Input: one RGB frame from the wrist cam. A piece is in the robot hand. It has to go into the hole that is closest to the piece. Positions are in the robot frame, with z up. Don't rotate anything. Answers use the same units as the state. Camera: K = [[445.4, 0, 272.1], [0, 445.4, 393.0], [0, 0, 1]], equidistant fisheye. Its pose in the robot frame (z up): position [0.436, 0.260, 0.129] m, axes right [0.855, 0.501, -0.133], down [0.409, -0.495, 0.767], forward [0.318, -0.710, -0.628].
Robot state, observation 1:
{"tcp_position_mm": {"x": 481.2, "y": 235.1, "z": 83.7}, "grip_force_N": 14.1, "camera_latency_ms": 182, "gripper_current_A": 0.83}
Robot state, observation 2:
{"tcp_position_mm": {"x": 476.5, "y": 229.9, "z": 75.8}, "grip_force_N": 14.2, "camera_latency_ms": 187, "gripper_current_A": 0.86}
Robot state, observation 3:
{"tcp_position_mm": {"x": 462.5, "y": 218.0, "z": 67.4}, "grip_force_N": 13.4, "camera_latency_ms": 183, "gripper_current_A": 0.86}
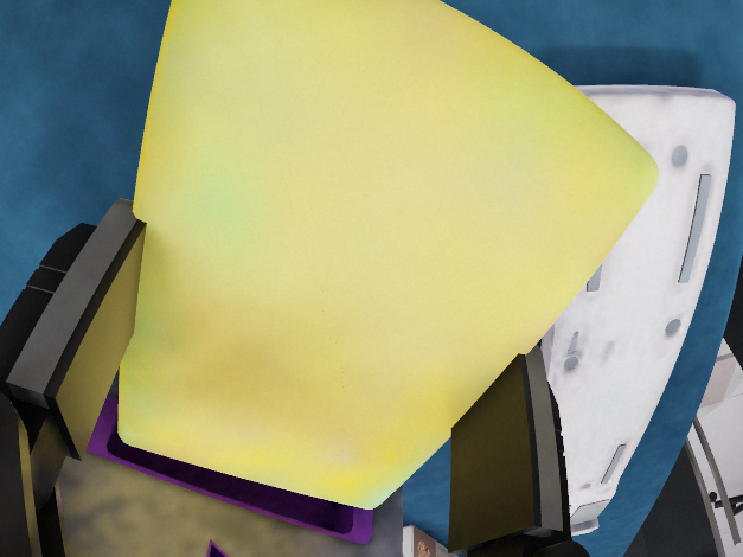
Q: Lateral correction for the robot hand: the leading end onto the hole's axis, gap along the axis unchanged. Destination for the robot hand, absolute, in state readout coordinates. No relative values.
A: {"x": 461.9, "y": 217.9, "z": 68.1}
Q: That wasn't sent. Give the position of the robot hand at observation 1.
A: {"x": 481.2, "y": 235.1, "z": 83.7}
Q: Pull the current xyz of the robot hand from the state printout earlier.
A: {"x": 462.5, "y": 218.0, "z": 67.4}
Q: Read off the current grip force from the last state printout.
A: 13.4 N
